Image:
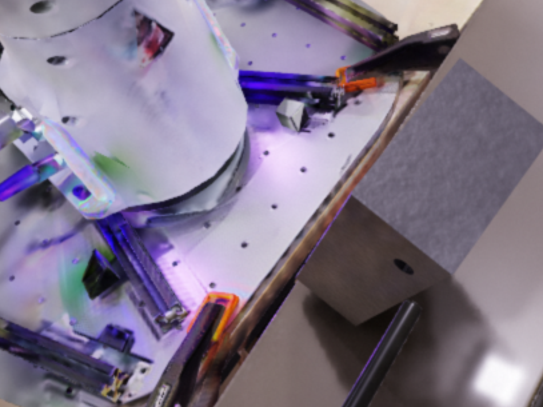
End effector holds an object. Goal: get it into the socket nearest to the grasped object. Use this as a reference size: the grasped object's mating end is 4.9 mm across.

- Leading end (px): (414, 303)
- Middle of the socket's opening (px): (403, 266)
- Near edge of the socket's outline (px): (406, 263)
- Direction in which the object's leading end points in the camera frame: [0.52, -0.84, 0.18]
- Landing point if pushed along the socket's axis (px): (434, 275)
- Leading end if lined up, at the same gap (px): (384, 293)
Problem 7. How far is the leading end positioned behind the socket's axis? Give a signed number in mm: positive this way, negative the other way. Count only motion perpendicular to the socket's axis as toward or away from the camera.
-7
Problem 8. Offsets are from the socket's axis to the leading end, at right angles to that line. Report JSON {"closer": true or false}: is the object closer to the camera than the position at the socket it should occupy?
{"closer": true}
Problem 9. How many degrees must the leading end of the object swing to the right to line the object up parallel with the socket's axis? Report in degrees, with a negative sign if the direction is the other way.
5.8
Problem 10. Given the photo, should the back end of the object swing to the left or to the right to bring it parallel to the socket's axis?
Left
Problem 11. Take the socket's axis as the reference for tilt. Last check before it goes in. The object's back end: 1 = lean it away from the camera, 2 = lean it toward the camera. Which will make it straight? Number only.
2
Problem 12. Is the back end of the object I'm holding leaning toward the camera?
No.
